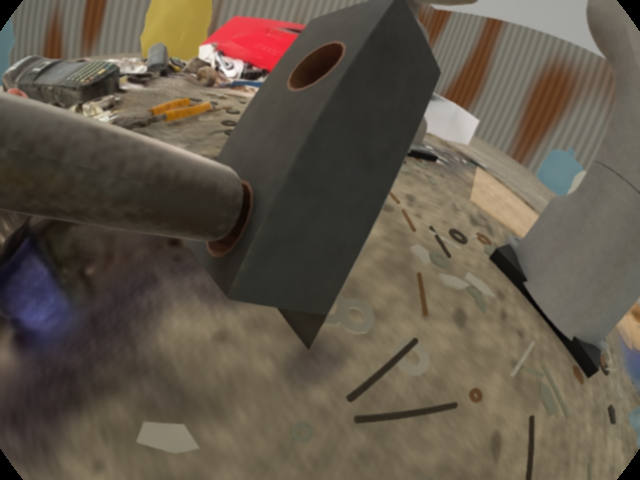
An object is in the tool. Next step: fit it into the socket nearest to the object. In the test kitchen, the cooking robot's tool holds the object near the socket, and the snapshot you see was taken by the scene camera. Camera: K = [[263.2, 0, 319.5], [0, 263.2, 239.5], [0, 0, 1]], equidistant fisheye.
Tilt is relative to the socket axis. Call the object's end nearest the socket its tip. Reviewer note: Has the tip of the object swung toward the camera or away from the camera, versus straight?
The tip has swung 9° away from the camera.

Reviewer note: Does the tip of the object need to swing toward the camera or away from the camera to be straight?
The tip needs to swing 9° toward the camera.

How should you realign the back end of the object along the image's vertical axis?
Tilt it up

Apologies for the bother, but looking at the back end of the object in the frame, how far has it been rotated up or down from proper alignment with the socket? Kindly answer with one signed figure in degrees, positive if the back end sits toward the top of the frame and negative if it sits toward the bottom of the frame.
-8°

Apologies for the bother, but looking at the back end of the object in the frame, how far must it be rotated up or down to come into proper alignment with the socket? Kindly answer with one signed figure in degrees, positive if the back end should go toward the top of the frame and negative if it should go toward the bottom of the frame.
+8°

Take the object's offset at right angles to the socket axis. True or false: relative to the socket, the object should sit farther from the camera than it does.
True

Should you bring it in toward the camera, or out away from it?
Out away from it

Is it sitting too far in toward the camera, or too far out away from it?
Too far in toward the camera

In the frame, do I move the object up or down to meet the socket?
down

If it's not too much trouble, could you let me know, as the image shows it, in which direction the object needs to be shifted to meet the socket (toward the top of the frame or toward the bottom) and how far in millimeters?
Toward the bottom of the frame, 3 mm

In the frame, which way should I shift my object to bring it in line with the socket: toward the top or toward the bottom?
bottom
